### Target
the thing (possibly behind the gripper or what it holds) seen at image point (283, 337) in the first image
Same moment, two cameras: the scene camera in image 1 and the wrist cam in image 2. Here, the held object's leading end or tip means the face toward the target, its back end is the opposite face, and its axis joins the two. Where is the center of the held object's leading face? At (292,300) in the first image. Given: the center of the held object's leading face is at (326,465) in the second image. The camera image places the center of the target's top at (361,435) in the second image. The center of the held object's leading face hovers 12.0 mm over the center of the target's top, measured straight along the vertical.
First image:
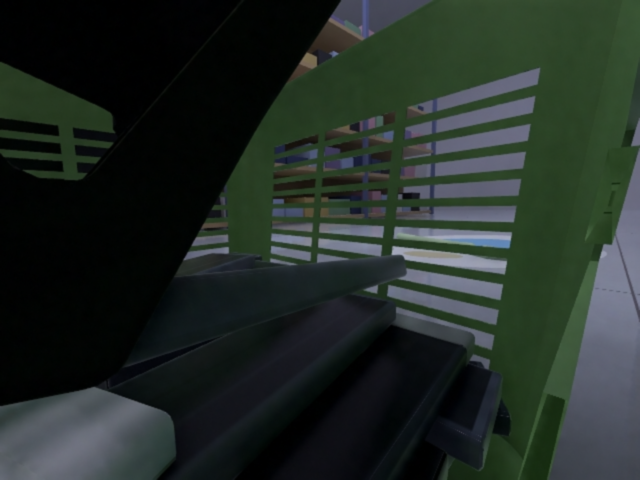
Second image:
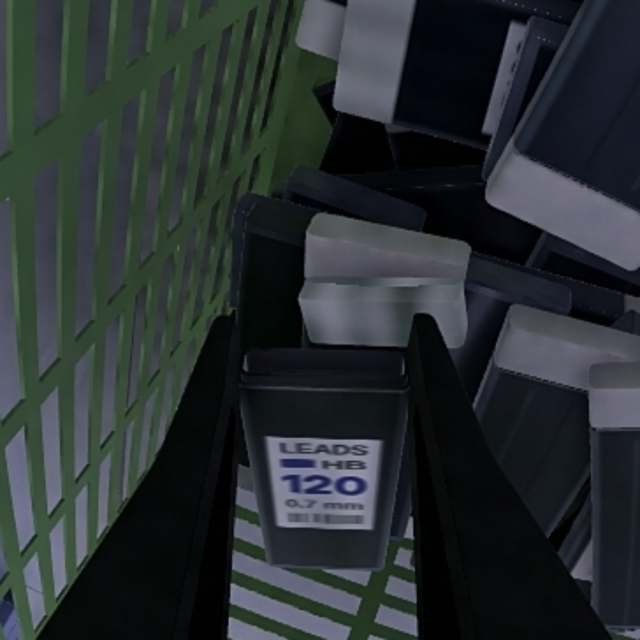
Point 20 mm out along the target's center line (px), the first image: (280,265)
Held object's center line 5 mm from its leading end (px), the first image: (289,280)
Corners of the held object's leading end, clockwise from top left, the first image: (5,360), (333,283), (408,276), (75,387)
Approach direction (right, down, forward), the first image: [0.02, 0.99, 0.13]
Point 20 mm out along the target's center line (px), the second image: (338,502)
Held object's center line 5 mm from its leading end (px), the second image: (325,484)
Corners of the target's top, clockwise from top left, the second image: (301,284), (457,318), (403,544), (292,515)
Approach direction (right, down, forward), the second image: [0.33, -0.60, 0.73]
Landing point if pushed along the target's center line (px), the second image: (340,426)
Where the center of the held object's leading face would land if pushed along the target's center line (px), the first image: (293,345)
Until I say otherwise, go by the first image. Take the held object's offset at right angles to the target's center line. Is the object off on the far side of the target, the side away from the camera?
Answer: No
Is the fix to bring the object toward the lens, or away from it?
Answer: Away from the lens, 5 mm.
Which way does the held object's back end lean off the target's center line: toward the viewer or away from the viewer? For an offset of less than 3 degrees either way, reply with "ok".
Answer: Away
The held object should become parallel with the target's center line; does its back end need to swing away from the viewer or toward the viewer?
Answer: Toward
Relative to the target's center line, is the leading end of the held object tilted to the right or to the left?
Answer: Right
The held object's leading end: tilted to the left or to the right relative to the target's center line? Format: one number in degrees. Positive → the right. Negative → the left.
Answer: 5
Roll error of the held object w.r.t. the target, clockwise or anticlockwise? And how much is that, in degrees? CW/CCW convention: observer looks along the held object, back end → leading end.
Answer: Anticlockwise, 2 degrees
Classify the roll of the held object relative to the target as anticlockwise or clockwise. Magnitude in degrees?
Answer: Anticlockwise, 2 degrees
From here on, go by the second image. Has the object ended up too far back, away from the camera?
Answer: No
